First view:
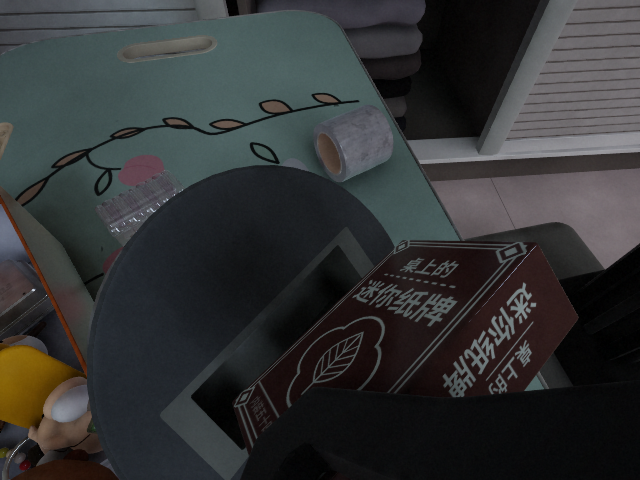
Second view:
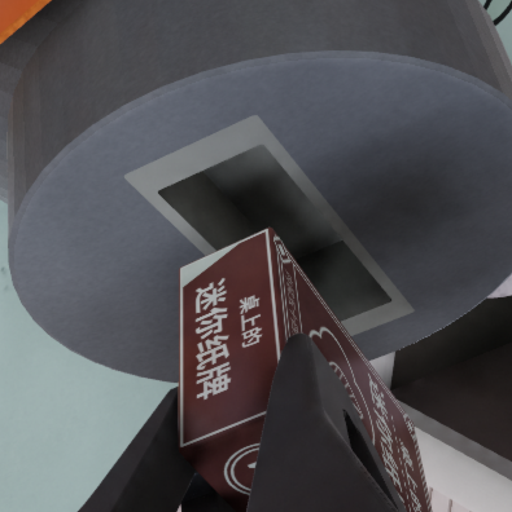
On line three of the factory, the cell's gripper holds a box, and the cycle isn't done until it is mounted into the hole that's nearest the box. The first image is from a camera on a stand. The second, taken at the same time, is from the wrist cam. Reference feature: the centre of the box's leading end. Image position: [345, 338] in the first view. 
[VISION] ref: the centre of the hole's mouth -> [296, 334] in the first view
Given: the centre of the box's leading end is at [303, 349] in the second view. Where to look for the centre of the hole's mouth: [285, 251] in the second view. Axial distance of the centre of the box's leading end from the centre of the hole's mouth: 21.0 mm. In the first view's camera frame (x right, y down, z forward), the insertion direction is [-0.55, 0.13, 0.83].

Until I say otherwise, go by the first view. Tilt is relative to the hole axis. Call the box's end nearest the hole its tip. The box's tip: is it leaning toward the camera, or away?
away
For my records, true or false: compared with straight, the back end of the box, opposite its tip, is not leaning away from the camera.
True
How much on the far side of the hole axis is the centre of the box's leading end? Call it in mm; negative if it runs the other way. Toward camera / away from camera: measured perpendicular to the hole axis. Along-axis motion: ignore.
+2.9
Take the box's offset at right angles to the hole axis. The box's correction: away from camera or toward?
Toward the camera.
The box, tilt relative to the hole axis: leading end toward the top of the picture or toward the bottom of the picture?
up
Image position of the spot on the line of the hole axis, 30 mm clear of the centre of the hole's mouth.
[357, 346]
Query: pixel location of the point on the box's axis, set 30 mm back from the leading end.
[414, 381]
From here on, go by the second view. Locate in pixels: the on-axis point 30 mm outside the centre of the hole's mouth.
[313, 382]
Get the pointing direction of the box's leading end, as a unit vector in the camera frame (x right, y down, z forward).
[-0.04, -0.61, 0.79]
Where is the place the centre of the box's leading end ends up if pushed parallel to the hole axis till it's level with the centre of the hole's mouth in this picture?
[285, 260]
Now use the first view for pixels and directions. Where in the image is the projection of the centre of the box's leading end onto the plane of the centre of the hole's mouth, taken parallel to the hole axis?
[304, 331]
